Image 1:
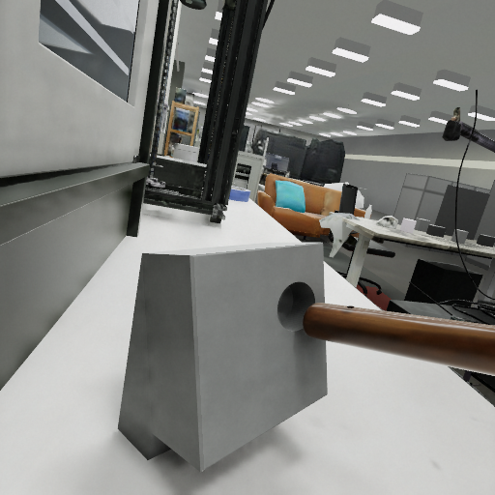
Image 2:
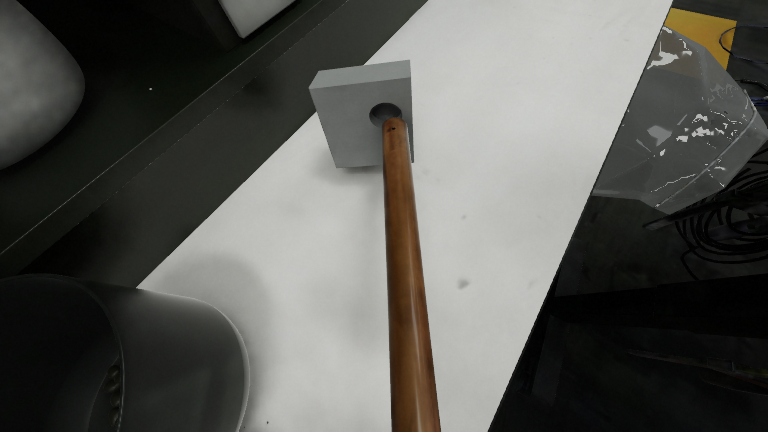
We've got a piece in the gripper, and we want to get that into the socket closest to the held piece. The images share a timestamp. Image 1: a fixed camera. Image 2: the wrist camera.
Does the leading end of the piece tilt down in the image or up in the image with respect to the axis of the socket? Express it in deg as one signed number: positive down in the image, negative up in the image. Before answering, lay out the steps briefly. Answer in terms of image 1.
Leading end at [311, 319]
50 mm back along its center line: [471, 346]
If it were straight, that would be at [468, 349]
The difference has a component of 2.8 px up in the image
At about 3.85 px/mm, that's 2.8 / 3.85 = 0.7 mm
Its back end leans asin(0.7 / 50) = 1° that way, so its leading end points down in the image
Answer: 1
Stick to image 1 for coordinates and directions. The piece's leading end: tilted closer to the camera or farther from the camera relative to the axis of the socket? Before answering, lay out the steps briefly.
If it were straight, the piece would be seen about 55° from end-on
It's seen about 58° from end-on
Its back end leans 58 - 55 = 3° farther from the camera, so its leading end points closer to the camera
Answer: closer
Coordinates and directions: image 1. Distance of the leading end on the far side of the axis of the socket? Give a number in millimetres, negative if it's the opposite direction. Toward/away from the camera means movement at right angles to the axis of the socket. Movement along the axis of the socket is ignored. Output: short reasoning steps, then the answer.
Image 1: leading end at [311, 319], socket at [297, 306]
Image 2: leading end at [394, 125], socket at [385, 116]
Let g be the gap along the axis, d the offset away from image 1's camera, and s the offset downward in image 1
s ≈ 3.6 mm
In image 1 it looks 5.8 mm out along the axis: 0.79 g + 0.62 d - 0.01 s = 5.8
In image 2 it looks 6.2 mm across the axis (right is positive): 1.0 d - 0.09 s = 6.2
Solving: g = 2.3 mm, d = 6.5 mm
Answer: 6.5
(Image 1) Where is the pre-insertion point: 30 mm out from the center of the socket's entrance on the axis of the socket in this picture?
[377, 319]
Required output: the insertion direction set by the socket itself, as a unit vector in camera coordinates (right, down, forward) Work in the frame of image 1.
[-0.69, -0.01, 0.73]
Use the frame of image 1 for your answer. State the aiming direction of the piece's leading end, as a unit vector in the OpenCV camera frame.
[-0.73, -0.01, 0.69]
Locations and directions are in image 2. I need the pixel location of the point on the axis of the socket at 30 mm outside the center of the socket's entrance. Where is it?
[383, 142]
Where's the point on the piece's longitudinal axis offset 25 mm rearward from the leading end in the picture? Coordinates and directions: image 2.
[395, 147]
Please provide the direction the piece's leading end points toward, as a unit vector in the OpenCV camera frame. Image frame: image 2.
[-0.01, -0.76, 0.65]
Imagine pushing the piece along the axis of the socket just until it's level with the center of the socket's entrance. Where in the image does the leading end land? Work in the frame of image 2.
[394, 123]
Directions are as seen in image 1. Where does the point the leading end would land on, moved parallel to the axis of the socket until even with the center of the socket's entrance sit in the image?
[306, 318]
